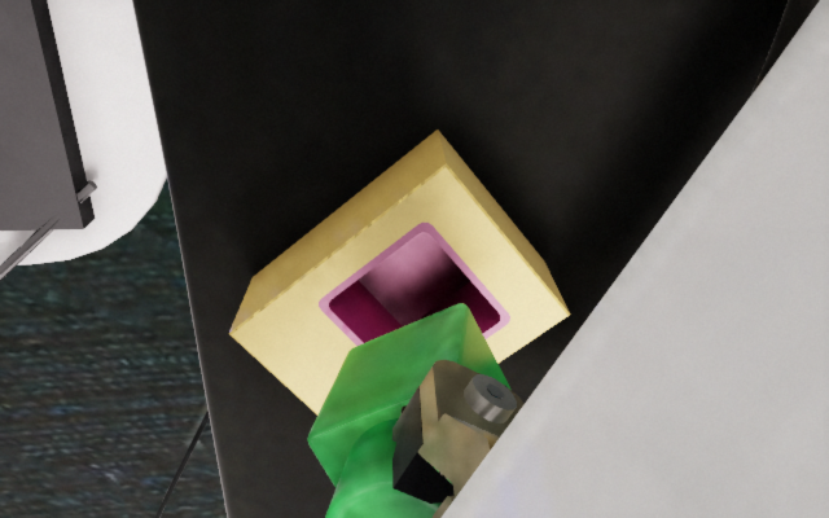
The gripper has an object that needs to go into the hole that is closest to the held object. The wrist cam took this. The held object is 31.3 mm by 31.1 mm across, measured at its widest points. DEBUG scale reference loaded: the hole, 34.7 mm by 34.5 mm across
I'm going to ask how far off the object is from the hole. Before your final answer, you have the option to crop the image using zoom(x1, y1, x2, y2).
zoom(190, 108, 600, 518)
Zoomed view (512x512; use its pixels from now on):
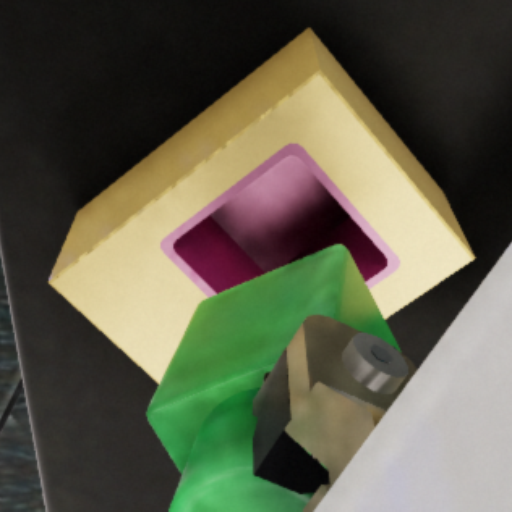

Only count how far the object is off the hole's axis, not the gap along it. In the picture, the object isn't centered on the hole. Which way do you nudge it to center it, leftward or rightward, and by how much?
Leftward, 3.5 mm

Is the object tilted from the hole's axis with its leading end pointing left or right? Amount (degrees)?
8.9° right

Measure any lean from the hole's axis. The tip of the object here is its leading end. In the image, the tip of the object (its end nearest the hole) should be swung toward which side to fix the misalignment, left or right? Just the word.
left

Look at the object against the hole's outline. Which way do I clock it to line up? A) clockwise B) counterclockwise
B

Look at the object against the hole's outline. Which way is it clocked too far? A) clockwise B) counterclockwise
A

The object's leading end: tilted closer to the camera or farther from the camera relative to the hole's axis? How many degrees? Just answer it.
6.2° farther

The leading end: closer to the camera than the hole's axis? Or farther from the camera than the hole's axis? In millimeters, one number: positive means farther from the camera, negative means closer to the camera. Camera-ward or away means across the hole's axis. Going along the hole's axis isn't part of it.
+1.8

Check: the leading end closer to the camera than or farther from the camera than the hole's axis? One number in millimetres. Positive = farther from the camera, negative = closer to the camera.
+1.8

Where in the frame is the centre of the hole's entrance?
(281, 254)

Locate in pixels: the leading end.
(306, 340)

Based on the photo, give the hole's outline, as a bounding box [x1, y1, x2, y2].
[168, 151, 392, 347]

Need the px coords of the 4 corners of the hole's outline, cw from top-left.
(168, 245), (293, 151), (392, 263), (270, 347)

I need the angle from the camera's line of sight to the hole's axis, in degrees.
28.9

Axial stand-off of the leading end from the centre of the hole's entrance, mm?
30.4 mm

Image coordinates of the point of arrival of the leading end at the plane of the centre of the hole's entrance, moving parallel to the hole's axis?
(298, 260)

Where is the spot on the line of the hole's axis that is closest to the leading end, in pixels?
(286, 334)
